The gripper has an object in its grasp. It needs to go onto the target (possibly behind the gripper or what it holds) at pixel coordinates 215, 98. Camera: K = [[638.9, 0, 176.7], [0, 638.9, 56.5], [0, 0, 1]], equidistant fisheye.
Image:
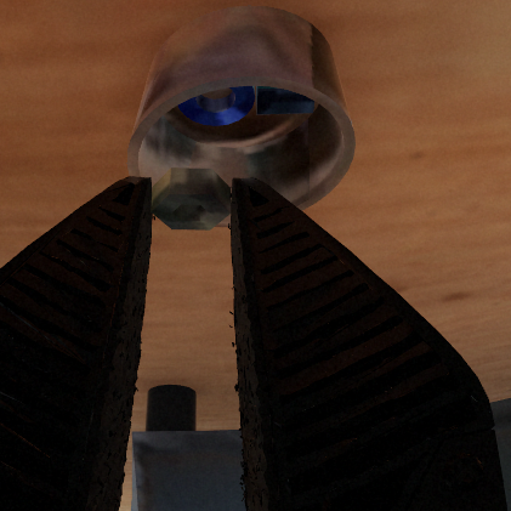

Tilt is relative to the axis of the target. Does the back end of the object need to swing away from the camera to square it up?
No

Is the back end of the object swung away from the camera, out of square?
Yes

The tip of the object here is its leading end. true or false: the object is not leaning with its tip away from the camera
true

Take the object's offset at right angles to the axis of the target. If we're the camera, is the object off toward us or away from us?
toward us

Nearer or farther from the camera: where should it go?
farther

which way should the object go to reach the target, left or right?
right

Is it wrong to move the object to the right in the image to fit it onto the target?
No
